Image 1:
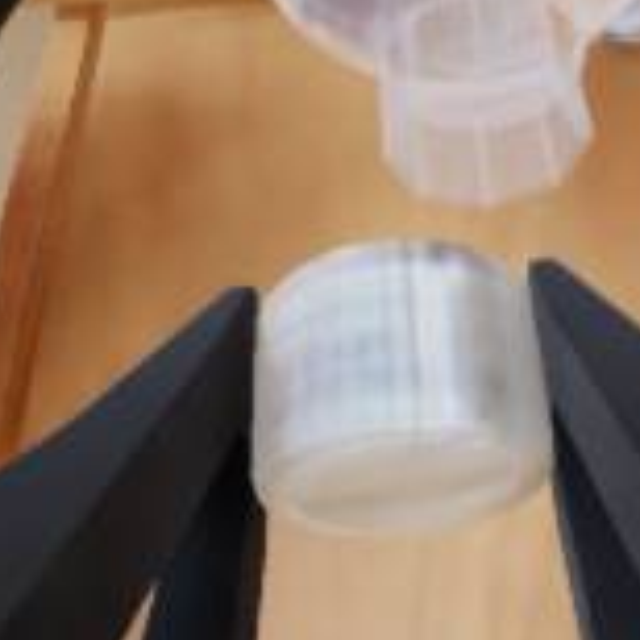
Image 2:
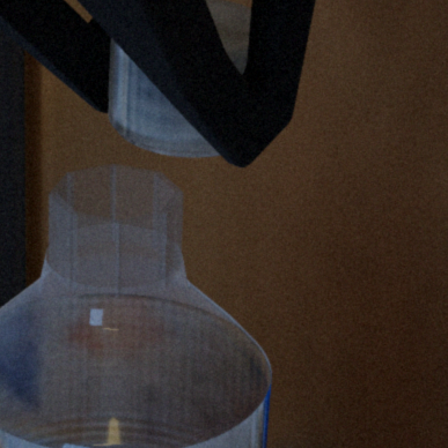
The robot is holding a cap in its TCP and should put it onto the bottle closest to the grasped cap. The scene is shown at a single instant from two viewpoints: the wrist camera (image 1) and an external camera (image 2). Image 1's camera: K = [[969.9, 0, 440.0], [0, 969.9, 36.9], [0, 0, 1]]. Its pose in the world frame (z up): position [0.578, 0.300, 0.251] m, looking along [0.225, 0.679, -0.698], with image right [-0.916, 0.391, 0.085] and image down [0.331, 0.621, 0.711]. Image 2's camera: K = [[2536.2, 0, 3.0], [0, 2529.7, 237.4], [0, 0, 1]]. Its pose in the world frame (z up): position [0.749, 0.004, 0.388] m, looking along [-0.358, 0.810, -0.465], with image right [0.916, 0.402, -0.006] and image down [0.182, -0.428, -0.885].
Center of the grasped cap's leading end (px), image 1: (395, 305)
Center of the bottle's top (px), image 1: (488, 149)
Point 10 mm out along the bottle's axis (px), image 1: (499, 223)
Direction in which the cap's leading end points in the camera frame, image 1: [-0.09, -0.71, 0.70]
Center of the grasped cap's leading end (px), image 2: (191, 126)
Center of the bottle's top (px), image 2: (116, 192)
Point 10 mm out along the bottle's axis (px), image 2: (117, 142)
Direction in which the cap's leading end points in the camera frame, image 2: [0.01, 0.88, 0.47]
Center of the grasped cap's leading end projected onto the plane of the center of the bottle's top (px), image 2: (189, 202)
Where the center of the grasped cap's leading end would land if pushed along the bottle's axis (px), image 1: (388, 190)

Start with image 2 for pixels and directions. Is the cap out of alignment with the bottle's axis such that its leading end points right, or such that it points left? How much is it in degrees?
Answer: 0 degrees

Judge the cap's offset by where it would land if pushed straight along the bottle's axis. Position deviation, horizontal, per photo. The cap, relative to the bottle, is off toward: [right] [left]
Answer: Right

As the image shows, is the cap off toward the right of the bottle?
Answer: Yes

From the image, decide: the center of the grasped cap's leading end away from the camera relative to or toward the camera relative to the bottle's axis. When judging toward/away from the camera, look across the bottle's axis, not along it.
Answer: Toward

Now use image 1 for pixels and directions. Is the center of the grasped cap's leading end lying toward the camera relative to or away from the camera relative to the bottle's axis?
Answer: Away
